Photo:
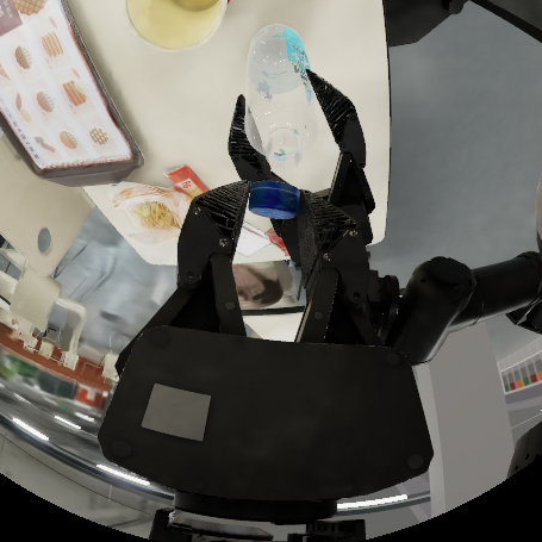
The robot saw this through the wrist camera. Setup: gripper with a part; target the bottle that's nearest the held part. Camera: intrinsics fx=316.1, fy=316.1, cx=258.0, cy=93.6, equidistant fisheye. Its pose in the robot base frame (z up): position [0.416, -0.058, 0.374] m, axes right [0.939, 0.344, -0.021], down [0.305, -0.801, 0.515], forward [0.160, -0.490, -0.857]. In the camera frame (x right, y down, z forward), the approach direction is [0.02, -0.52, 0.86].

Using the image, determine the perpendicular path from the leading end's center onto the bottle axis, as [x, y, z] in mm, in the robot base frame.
[6.3, 2.3, 0.0]

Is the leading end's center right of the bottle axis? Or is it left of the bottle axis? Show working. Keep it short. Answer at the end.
Leading end at (275, 188), bottle at (284, 157)
Gap along the axis ≈ 29.2 mm
Pushed straight on, it lands at (274, 157)
Its miss has a component of 9.6 px left
Scale that way ≈ 1.43 px/mm
Offset = 9.6 / 1.43 = 6.7 mm
Final answer: Left

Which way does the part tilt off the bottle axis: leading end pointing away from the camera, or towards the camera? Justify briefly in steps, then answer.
Leading end at (275, 188)
10 mm back along its center line: (273, 203)
If it were straight, that would be at (275, 200)
The difference has a component of 4.2 px away from the camera
At about 1.01 px/mm, that's 4.2 / 1.01 = 4.2 mm
Its rear end leans asin(4.2 / 10) = 25° that way, so its leading end points towards the camera
Final answer: Towards

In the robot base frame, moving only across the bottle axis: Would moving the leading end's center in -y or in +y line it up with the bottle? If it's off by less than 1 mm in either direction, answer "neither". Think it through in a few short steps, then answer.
Move right ≈ 6.7 mm, along [0.91, 0.41, 0.00]
Move away from the camera ≈ 0.5 mm, along [0.41, -0.91, 0.00]
y: 6.7 × 0.41 + 0.5 × -0.91 = 2.3 mm
Final answer: +y

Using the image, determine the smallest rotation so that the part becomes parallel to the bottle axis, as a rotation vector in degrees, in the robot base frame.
[-26, -1, 0]

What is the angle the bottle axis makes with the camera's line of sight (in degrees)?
43°

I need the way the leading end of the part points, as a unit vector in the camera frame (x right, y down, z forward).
[0.16, -0.82, 0.55]

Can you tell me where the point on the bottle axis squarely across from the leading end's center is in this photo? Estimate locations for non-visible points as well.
(286, 188)
